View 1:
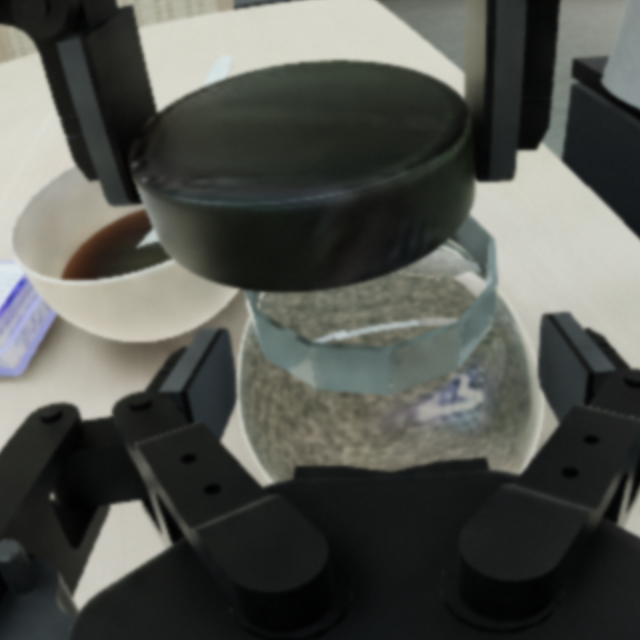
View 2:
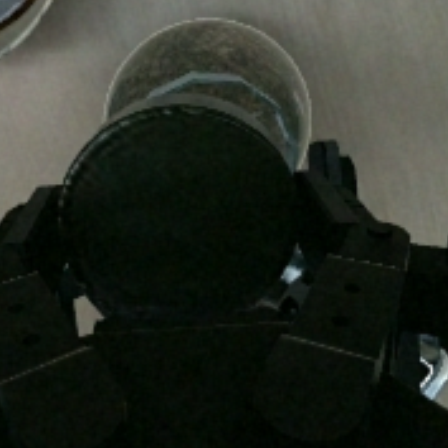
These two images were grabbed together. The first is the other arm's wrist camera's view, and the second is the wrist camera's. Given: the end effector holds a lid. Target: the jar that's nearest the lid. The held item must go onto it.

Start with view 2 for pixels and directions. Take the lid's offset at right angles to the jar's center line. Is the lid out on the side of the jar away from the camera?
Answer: Yes
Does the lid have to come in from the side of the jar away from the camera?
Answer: Yes
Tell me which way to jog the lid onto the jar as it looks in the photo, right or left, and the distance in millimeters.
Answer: Right, 10.7 millimeters
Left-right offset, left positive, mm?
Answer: 10.7 mm
